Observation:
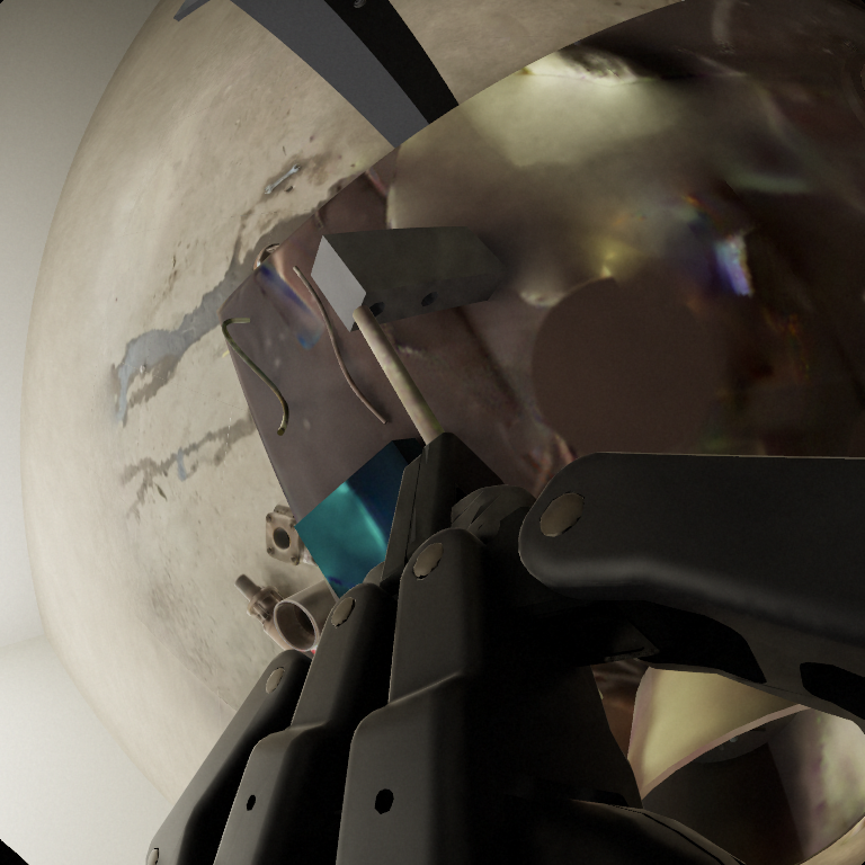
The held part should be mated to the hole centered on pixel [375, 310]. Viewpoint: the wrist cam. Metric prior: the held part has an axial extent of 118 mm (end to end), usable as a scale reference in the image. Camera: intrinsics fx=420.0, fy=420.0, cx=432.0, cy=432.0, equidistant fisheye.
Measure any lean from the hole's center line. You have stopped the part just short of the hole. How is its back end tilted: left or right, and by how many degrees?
Left, 3°
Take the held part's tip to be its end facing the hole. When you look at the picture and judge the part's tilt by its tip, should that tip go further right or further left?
The tip should go further left.
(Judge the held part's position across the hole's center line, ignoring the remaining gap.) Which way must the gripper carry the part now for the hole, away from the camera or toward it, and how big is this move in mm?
Away from the camera, 13 mm.
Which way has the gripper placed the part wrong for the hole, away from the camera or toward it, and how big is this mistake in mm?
Toward the camera, 13 mm.
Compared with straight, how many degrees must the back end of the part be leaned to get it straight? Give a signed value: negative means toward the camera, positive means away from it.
+10°
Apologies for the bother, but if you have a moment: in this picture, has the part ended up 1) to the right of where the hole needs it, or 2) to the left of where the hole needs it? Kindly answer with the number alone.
2
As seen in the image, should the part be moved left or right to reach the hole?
Right
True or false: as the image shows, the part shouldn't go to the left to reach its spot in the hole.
True
